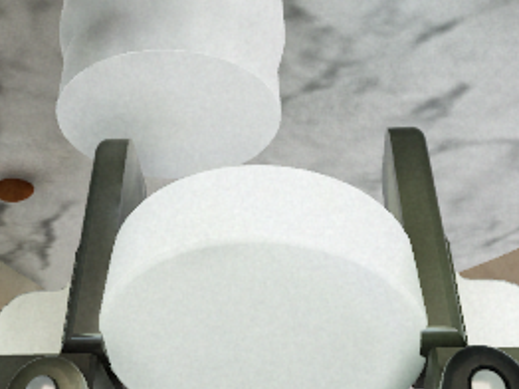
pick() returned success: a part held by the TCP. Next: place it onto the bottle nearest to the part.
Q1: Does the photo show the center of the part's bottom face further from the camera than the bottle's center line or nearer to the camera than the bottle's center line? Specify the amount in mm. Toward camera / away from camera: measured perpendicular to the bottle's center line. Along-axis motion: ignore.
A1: nearer, 0.9 mm
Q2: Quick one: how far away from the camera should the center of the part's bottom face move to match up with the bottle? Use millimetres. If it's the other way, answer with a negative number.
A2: 0.9
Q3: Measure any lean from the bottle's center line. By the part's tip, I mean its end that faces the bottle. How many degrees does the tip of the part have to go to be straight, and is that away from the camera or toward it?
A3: 14°, toward the camera
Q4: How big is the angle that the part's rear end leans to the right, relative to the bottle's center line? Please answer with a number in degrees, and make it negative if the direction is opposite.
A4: -4
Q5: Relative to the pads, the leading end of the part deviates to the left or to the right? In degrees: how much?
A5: 0°
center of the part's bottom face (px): (262, 273)
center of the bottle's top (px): (168, 120)
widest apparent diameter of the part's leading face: 302 px
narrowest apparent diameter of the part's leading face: 198 px
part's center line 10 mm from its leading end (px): (261, 330)
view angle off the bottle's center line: 56°
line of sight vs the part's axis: 53°
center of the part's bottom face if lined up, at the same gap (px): (162, 277)
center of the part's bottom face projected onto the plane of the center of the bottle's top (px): (253, 117)
